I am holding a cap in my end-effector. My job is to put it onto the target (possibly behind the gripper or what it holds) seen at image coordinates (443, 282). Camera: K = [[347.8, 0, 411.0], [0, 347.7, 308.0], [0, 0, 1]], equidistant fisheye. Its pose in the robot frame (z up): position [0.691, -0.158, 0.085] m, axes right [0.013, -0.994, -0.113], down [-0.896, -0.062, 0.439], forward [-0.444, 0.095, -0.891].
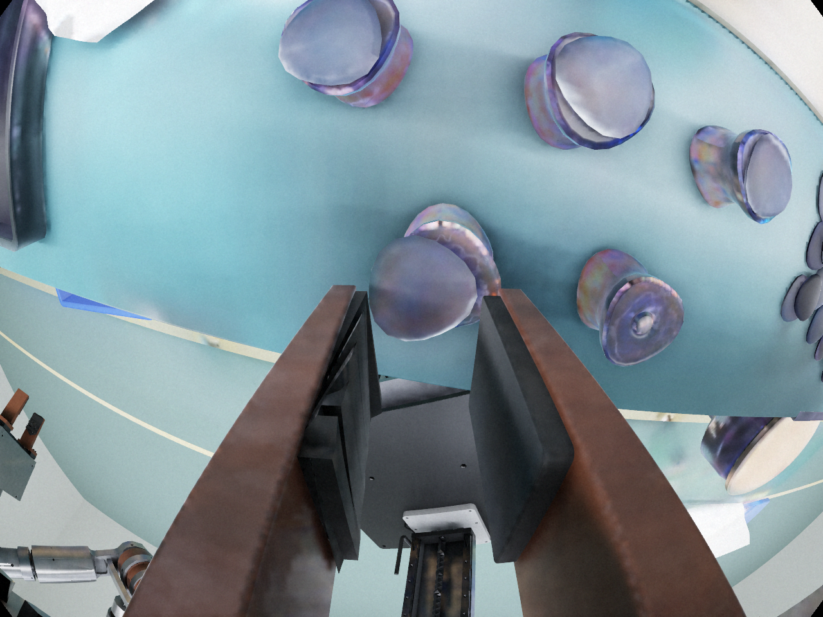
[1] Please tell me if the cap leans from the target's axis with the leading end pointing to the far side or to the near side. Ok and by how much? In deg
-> 7° to the far side
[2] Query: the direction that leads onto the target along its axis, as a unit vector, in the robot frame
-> [0.00, 0.00, -1.00]
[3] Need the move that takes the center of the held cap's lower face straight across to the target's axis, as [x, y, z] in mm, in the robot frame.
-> [-0.2, -4.1, 0.0]
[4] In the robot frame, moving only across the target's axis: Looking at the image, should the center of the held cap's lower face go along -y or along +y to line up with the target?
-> -y
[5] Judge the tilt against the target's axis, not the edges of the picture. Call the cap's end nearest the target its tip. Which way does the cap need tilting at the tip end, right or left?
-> Right
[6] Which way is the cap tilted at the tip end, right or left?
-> Left
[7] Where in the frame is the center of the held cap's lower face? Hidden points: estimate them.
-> [419, 290]
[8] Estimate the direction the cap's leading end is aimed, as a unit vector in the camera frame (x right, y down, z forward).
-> [0.00, -0.33, 0.94]
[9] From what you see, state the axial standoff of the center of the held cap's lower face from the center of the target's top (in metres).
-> 0.0049
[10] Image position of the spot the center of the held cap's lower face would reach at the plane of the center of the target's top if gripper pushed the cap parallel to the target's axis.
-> [422, 280]
